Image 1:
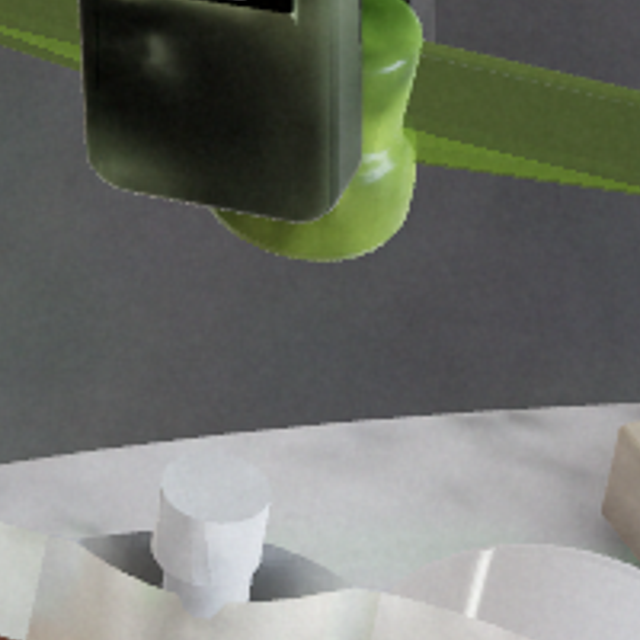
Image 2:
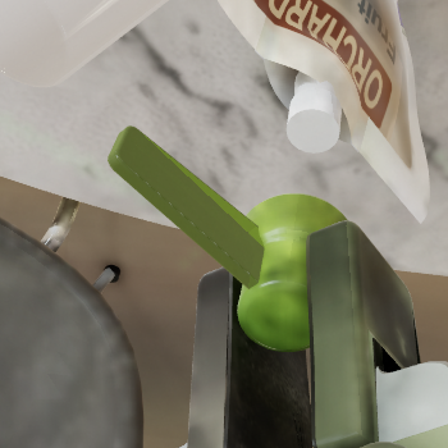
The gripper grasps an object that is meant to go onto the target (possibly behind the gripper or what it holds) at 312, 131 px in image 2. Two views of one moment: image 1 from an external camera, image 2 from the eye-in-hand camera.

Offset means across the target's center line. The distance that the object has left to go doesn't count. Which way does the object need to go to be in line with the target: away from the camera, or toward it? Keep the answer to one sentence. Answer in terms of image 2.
It needs to go away from the camera.

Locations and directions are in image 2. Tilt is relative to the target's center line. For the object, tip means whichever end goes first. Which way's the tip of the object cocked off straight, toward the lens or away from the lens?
Away
